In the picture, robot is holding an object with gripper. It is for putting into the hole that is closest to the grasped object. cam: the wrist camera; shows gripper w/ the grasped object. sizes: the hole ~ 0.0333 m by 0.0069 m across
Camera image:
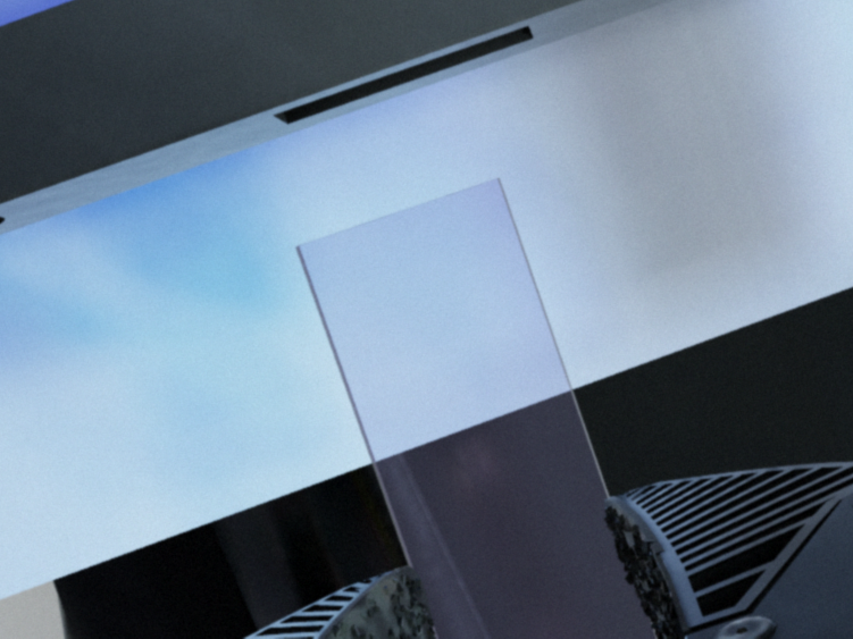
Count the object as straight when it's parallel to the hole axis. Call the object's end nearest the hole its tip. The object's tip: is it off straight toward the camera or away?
Toward, by 11°.
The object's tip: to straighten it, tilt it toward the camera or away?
Away, by 11°.
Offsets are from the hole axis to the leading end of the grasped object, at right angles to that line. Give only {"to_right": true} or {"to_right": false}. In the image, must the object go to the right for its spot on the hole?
{"to_right": true}
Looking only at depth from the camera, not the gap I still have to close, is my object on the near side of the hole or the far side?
It's on the far side.
